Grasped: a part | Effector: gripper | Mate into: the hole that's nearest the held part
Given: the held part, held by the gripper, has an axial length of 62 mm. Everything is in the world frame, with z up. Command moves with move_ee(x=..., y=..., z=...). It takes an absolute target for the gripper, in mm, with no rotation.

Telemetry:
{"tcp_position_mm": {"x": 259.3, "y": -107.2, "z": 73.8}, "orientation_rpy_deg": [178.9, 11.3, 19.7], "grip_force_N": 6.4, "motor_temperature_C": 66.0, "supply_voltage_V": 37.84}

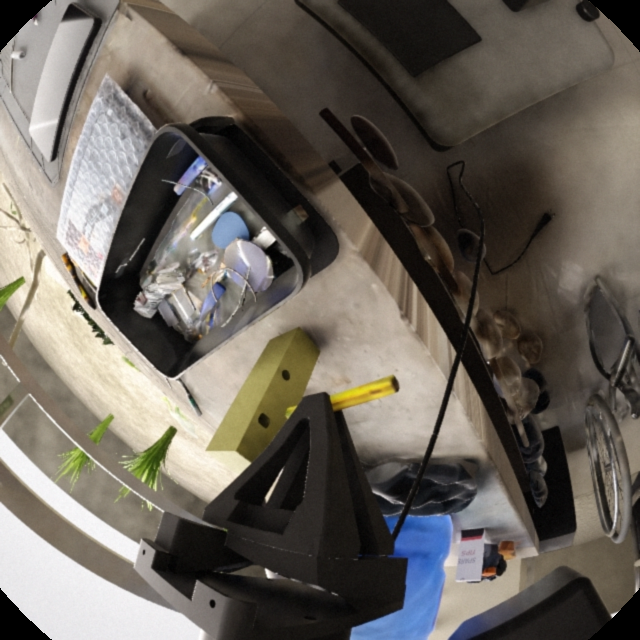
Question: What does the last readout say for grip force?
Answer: 6.4 N
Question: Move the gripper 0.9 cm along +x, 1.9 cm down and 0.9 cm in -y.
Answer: move_ee(x=268.3, y=-116.2, z=54.8)
